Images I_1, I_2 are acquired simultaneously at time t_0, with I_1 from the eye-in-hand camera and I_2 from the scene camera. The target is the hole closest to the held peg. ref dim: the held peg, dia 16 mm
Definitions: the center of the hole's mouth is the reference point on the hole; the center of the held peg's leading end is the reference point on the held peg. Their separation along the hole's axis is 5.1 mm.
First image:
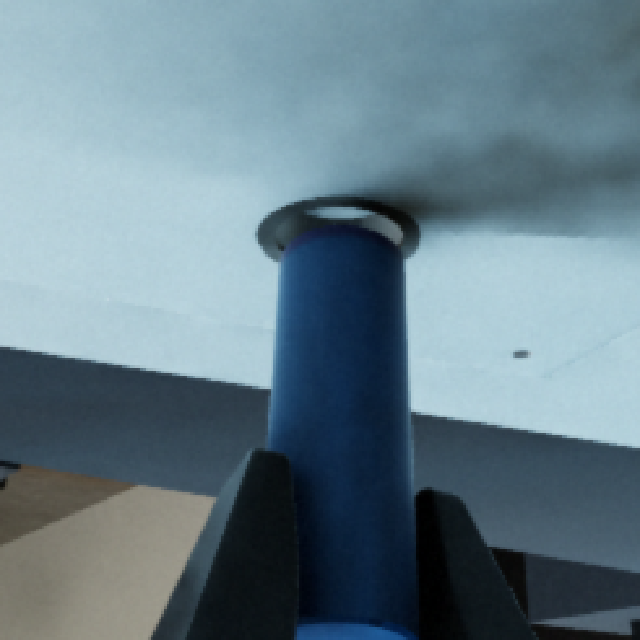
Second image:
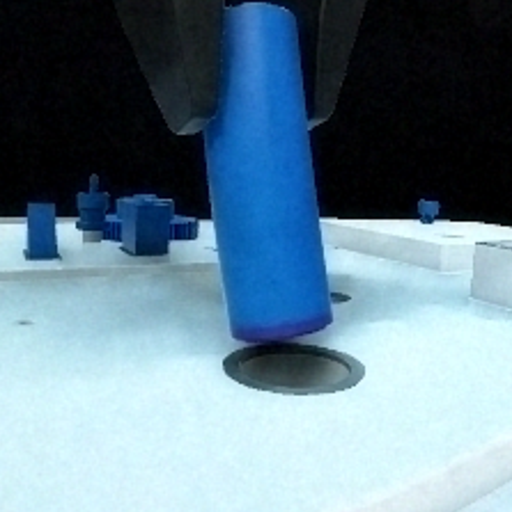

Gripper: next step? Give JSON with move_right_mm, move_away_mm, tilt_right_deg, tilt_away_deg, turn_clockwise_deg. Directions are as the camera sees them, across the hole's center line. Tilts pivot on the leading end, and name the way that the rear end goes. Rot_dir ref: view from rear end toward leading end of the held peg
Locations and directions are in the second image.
{"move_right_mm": 2.1, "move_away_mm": -1.9, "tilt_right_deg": 11, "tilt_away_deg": -7, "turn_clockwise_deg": 0}
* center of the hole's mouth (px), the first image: (339, 239)
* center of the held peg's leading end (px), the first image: (342, 264)
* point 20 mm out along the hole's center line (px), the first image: (337, 381)
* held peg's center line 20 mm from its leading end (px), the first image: (340, 396)
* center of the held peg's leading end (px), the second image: (282, 330)
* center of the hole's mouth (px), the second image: (295, 366)
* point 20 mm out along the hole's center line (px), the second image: (301, 235)
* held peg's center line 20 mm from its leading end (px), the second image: (263, 200)
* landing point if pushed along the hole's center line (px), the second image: (281, 361)
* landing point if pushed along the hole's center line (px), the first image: (342, 229)
